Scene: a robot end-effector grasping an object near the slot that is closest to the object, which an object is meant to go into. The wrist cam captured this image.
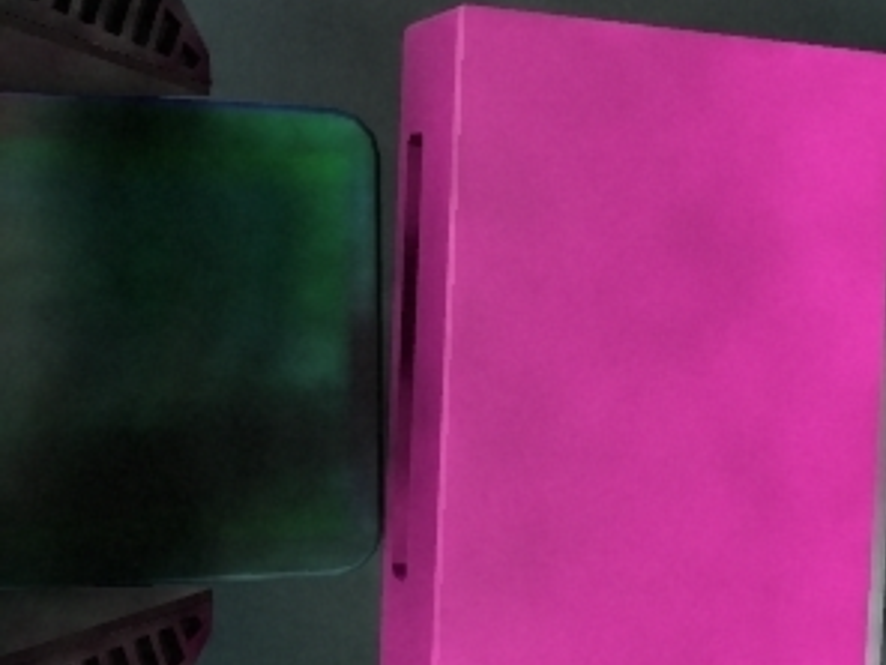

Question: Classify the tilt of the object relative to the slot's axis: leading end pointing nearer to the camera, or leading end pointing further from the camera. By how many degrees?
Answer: further, 1°

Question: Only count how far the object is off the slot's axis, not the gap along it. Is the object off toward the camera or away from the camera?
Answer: toward the camera

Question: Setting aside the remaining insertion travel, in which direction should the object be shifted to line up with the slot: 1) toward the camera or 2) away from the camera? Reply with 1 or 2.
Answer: 2

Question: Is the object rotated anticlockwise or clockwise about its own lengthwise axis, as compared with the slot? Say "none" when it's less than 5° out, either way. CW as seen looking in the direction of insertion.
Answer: none

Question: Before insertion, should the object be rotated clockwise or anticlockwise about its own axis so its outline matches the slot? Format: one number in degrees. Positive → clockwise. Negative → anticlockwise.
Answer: 3

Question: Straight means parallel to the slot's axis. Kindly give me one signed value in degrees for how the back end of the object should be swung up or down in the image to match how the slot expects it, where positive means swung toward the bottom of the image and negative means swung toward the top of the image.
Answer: -2°
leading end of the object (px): (376, 343)
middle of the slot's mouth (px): (406, 357)
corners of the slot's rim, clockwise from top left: (408, 134), (423, 131), (405, 584), (391, 574)
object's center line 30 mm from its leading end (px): (77, 341)
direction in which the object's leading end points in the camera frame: [0.87, -0.01, 0.49]
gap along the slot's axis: 5.3 mm
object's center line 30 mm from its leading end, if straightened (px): (76, 332)
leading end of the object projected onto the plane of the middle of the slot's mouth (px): (425, 344)
